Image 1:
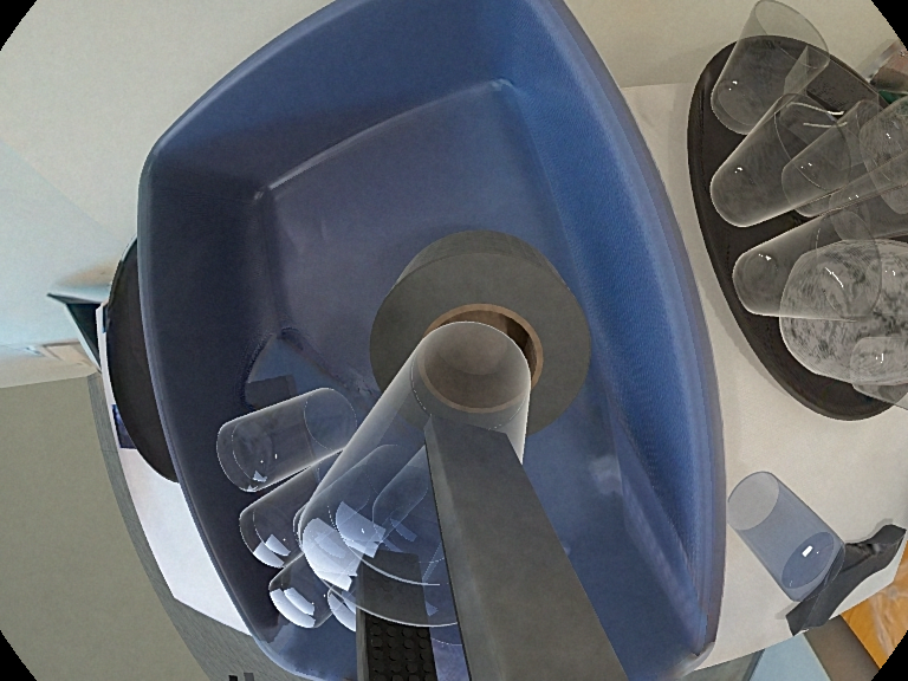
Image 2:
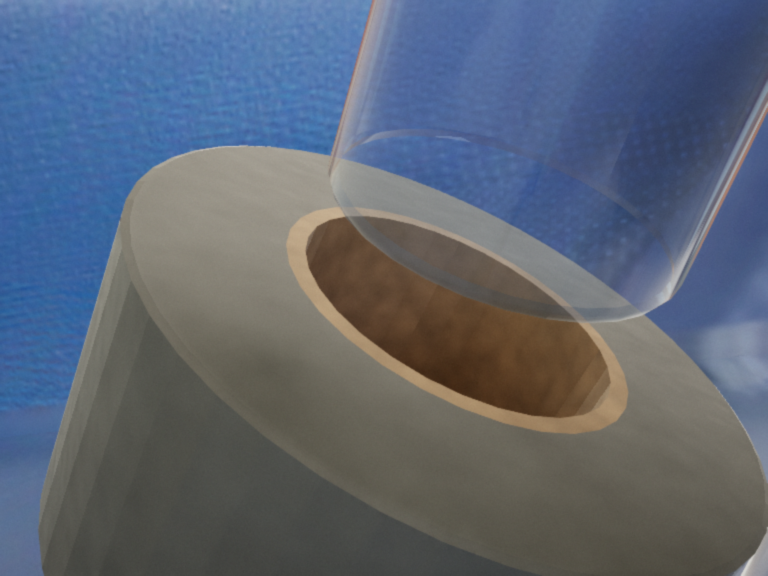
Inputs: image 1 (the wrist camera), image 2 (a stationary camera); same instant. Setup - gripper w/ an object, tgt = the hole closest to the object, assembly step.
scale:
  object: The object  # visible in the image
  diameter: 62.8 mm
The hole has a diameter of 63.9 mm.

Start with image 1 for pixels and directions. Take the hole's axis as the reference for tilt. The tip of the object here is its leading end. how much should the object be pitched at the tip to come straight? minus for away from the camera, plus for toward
+9°
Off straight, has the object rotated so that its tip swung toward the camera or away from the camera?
Away from the camera
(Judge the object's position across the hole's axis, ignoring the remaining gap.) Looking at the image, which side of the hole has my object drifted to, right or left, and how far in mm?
Left, 5.8 mm
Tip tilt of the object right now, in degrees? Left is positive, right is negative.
-7°
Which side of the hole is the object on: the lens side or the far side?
the lens side
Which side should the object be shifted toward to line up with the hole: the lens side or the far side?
the far side
